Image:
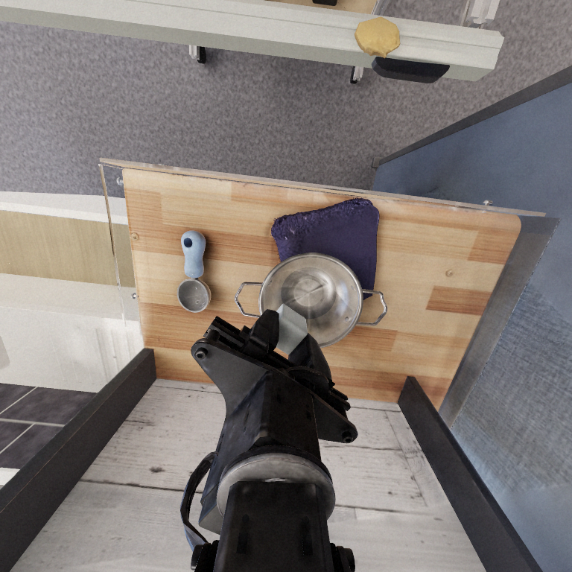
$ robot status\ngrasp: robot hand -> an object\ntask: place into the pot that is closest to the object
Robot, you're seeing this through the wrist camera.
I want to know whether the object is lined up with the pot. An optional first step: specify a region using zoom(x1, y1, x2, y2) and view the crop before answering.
zoom(150, 240, 390, 480)
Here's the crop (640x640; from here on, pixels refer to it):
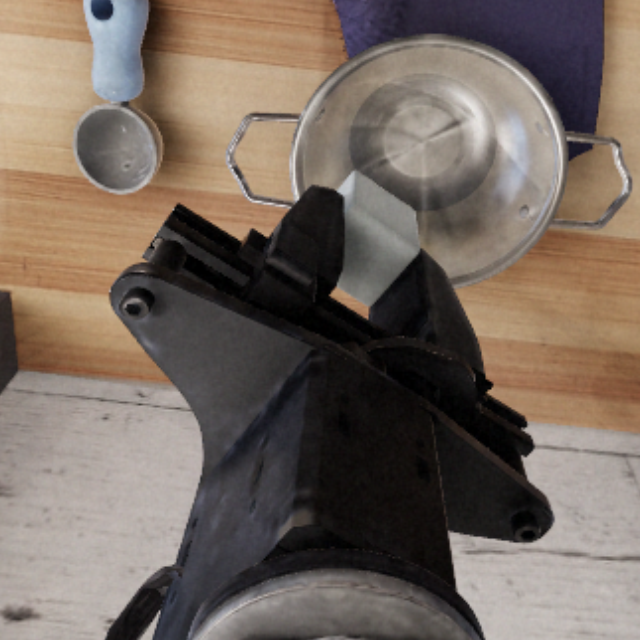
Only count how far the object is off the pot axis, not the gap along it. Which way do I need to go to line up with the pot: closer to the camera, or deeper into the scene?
Closer to the camera.
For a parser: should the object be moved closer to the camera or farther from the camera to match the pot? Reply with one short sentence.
It should be moved closer to the camera.
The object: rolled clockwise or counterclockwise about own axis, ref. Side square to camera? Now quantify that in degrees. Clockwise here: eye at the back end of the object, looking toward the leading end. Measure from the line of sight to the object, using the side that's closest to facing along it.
clockwise, 34.2°
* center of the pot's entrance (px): [428, 174]
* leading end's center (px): [362, 217]
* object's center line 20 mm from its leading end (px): [361, 250]
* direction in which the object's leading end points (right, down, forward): [0.02, -0.33, 0.94]
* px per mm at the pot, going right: 2.9
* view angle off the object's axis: 28.2°
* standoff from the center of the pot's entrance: 24.4 mm
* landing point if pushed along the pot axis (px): [364, 183]
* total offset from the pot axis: 22.8 mm
